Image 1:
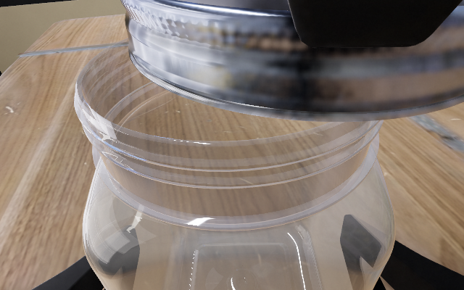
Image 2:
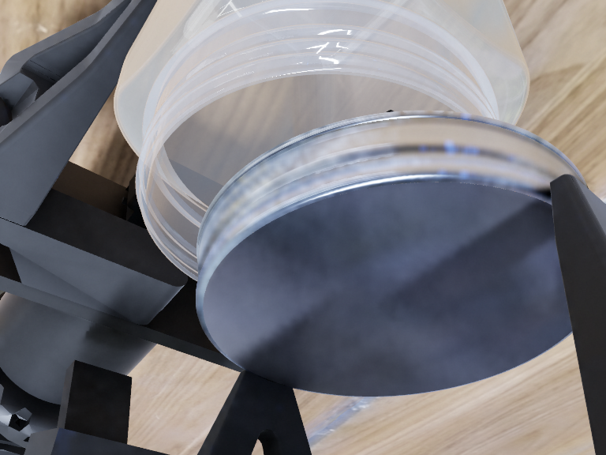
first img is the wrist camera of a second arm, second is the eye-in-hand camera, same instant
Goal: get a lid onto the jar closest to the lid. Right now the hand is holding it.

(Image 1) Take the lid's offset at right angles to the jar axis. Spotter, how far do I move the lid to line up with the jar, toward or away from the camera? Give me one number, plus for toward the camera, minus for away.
+5 mm
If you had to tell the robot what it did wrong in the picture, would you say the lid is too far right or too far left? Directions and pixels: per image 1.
I'd say it's too far right.
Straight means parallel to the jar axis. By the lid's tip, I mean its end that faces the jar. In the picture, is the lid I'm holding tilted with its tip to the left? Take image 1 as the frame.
Yes
